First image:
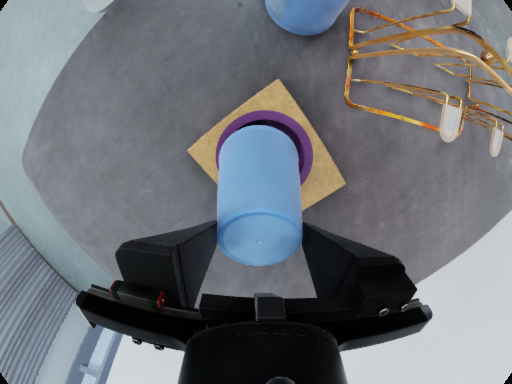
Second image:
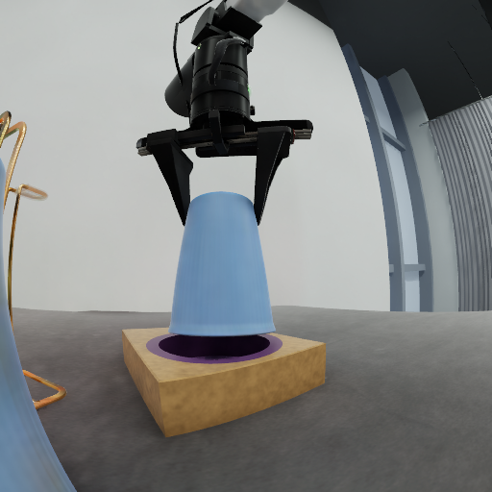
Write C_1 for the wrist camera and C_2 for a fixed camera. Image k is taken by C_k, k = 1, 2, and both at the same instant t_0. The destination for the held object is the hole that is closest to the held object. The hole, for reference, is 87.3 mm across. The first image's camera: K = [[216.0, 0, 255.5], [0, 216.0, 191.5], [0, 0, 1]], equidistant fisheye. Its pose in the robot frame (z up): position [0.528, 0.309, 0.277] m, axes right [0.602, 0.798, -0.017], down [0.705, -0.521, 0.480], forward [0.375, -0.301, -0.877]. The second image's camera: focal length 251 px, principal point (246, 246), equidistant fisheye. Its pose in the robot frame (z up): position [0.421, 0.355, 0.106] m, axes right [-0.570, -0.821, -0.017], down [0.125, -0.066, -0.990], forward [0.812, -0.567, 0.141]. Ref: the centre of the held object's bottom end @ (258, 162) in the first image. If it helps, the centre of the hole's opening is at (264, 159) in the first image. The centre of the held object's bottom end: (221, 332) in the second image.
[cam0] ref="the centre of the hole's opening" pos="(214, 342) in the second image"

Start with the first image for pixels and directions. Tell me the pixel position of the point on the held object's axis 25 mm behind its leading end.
(258, 175)

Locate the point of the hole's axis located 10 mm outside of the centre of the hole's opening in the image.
(264, 162)

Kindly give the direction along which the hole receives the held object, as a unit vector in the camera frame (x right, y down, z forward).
[0.02, -0.48, 0.88]

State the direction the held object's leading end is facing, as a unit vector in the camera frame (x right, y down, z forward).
[0.01, -0.59, 0.80]

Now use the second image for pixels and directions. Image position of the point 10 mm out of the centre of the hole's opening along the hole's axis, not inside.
(213, 330)

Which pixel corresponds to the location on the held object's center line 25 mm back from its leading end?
(221, 301)

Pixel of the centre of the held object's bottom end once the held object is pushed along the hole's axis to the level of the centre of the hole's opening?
(222, 342)

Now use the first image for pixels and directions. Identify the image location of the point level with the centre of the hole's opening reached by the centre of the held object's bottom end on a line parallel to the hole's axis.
(258, 160)

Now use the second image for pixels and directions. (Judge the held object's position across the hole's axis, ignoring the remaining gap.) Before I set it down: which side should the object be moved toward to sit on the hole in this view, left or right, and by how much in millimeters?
Left, 6 millimeters

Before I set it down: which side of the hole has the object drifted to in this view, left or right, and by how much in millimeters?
Right, 6 millimeters

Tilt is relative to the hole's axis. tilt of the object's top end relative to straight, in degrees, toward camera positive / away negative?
-8°

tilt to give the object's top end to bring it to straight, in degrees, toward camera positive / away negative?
+8°

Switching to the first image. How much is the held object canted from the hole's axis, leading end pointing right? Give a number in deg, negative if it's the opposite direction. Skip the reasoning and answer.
0
